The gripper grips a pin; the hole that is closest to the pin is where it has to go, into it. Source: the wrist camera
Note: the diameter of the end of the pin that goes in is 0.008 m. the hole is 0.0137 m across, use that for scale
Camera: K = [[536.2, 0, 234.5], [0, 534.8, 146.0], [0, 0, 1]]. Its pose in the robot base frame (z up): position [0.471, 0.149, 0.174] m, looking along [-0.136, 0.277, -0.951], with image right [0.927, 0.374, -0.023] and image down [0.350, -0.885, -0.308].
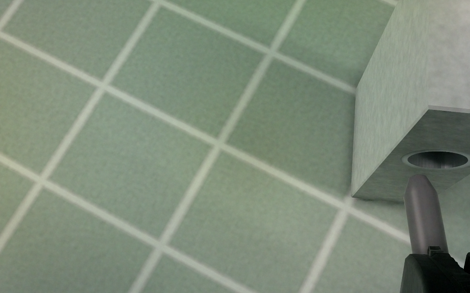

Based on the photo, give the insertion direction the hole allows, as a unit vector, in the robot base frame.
[-0.27, 0.96, 0.00]

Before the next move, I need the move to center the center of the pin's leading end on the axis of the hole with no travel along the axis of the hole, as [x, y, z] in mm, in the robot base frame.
[3.5, 1.0, 3.5]

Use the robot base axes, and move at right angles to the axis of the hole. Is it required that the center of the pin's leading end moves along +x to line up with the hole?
Yes

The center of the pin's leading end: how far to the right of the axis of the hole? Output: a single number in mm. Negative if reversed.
-4.6

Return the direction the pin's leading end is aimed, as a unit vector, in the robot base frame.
[-0.39, 0.91, -0.13]

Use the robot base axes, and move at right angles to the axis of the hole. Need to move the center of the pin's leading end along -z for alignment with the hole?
No

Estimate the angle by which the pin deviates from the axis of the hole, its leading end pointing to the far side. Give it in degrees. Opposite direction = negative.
5

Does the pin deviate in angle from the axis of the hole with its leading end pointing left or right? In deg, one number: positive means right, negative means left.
-9
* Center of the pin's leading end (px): (417, 176)
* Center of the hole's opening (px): (437, 160)
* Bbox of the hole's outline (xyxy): [407, 151, 468, 168]
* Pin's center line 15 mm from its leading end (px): (427, 235)
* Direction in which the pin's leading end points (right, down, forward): [-0.01, -0.90, 0.43]
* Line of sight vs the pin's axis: 70 degrees
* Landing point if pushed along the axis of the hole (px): (417, 162)
